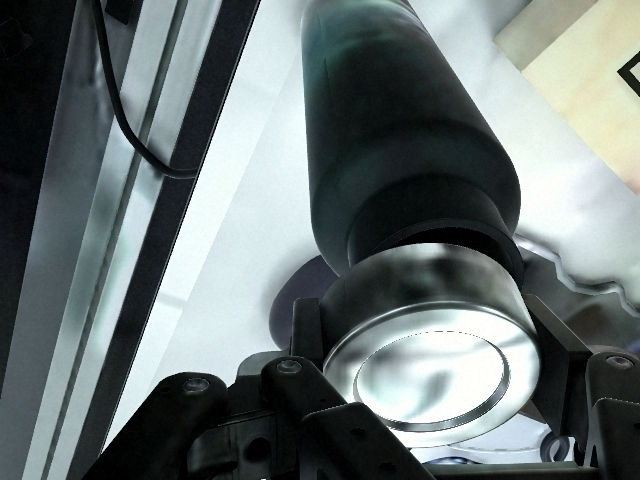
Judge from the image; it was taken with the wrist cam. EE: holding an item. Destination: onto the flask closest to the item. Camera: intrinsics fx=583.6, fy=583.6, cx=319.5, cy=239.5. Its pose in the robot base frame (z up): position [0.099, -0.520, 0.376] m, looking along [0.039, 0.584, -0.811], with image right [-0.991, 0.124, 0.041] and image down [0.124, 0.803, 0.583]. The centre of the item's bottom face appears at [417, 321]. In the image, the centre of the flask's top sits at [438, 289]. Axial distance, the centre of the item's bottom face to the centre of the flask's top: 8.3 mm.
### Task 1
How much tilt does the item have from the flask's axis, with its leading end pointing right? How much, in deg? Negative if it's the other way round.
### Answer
1

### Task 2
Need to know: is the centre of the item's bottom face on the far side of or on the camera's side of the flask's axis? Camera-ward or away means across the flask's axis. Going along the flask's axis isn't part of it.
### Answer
far side

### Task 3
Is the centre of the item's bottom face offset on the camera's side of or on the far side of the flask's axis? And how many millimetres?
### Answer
far side, 2 mm

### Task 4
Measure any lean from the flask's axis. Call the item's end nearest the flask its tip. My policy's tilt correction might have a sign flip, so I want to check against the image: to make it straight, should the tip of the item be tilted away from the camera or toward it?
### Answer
The tip should be tilted away from the camera.

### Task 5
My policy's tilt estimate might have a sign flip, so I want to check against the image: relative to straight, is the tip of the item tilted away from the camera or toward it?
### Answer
The tip is tilted toward the camera.

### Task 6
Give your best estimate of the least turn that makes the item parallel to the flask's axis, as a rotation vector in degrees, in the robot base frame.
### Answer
[2, -1, 0]

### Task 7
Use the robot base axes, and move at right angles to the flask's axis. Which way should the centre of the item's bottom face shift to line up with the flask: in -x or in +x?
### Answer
-x

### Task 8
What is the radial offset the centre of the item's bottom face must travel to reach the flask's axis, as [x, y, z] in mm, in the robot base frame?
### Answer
[-7.8, -3.5, 0.0]

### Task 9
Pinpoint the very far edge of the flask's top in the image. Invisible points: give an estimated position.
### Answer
[453, 346]

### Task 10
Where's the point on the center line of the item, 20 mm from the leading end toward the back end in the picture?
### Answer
[429, 379]

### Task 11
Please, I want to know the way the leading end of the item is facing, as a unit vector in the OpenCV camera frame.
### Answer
[-0.03, -0.61, 0.79]

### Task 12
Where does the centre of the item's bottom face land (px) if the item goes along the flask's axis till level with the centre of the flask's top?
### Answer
[412, 301]

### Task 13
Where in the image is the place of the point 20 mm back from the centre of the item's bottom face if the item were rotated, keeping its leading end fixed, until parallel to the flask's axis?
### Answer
[431, 377]
